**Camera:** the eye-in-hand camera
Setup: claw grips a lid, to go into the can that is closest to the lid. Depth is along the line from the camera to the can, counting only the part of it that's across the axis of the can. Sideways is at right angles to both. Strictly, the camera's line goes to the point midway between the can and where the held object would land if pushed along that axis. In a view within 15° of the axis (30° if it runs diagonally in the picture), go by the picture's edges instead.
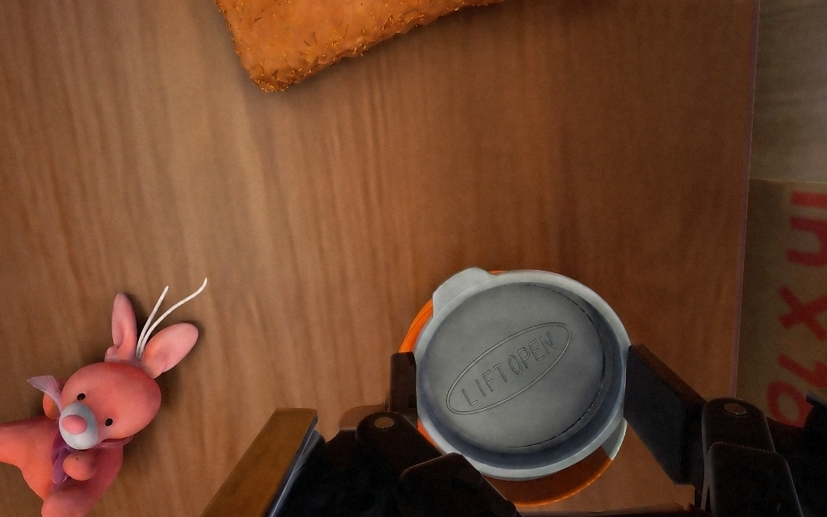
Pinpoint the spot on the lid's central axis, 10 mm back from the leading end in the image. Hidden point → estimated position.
(522, 381)
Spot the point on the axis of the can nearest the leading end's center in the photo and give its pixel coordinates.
(531, 424)
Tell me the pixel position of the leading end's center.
(515, 366)
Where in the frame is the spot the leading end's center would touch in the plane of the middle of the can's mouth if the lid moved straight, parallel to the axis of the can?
(514, 364)
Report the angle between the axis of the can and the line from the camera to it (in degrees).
33
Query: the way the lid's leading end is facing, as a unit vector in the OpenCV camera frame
[-0.02, -0.23, 0.97]
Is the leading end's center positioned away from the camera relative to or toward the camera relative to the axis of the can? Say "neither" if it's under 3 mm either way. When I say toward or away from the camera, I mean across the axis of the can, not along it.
Toward
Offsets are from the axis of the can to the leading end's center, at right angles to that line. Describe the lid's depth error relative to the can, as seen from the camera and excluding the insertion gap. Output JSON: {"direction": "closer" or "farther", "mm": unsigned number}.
{"direction": "closer", "mm": 20.7}
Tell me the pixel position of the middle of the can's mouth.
(530, 421)
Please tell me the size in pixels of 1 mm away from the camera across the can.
2.8
